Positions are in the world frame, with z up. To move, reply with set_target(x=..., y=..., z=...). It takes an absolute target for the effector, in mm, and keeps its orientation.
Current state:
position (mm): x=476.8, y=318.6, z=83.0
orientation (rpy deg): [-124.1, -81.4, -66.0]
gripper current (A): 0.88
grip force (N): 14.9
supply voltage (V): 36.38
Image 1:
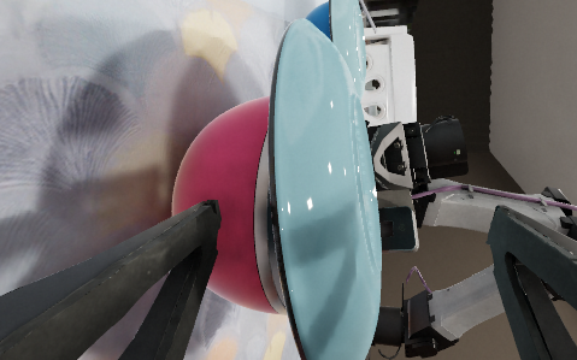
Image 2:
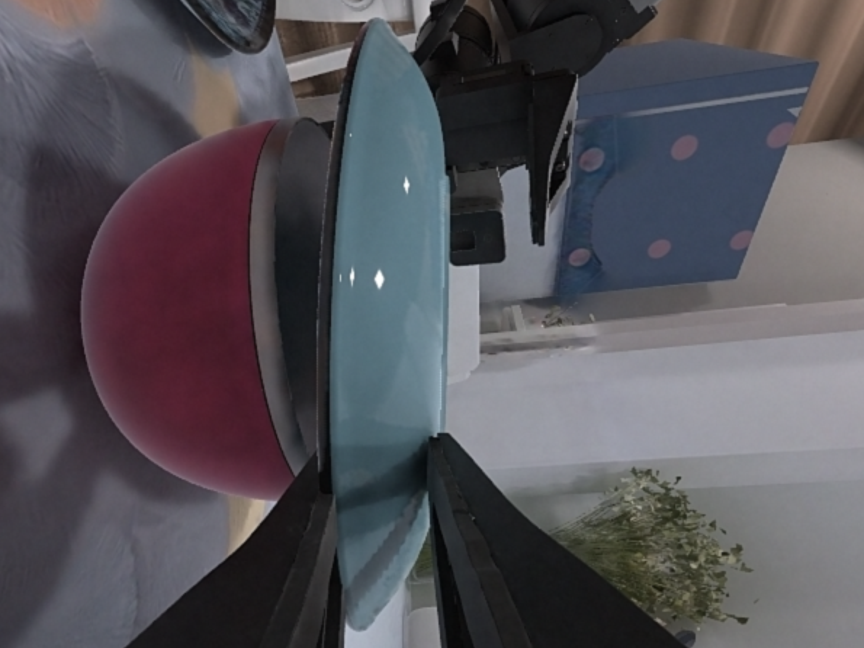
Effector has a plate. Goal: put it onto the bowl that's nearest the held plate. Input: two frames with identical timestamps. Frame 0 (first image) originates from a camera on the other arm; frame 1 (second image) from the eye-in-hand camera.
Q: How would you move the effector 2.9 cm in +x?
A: set_target(x=505.8, y=318.6, z=83.0)
